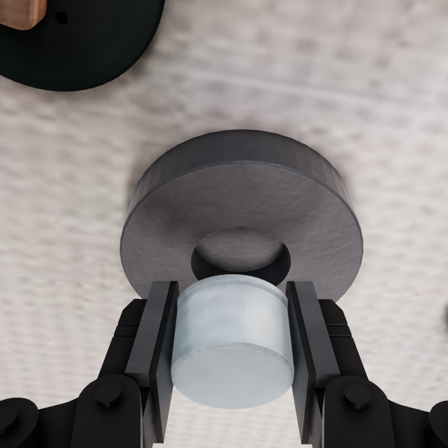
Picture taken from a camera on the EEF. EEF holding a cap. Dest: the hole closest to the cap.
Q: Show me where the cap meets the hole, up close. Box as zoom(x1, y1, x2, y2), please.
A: zoom(140, 178, 410, 448)
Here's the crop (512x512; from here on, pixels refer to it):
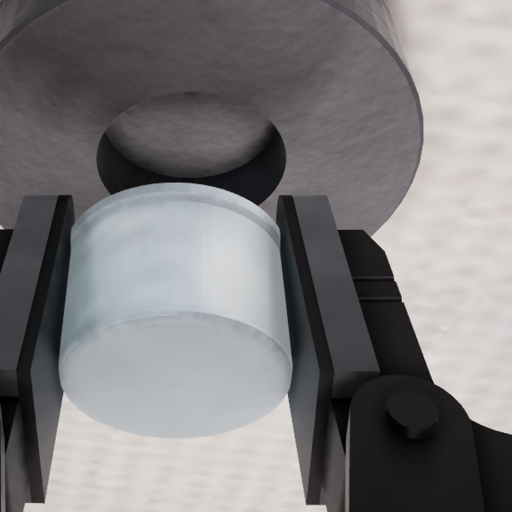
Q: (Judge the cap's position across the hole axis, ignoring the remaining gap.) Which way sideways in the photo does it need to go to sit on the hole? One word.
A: right
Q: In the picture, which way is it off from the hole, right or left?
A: left
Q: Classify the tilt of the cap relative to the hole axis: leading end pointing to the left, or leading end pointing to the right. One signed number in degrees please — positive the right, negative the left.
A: 0
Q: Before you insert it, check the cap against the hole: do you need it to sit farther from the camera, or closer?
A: Farther
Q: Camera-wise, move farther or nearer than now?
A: Farther
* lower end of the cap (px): (175, 256)
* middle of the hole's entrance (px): (191, 163)
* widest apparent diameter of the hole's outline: 189 px
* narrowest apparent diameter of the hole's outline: 134 px
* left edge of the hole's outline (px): (96, 163)
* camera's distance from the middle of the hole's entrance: 15.8 cm
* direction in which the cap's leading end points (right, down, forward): [0.02, -0.65, 0.76]
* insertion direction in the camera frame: [0.02, -0.65, 0.76]
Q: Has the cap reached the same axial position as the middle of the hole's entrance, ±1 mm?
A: no
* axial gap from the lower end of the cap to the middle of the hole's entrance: 27.5 mm
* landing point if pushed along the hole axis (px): (175, 134)
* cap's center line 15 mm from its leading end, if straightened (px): (175, 341)
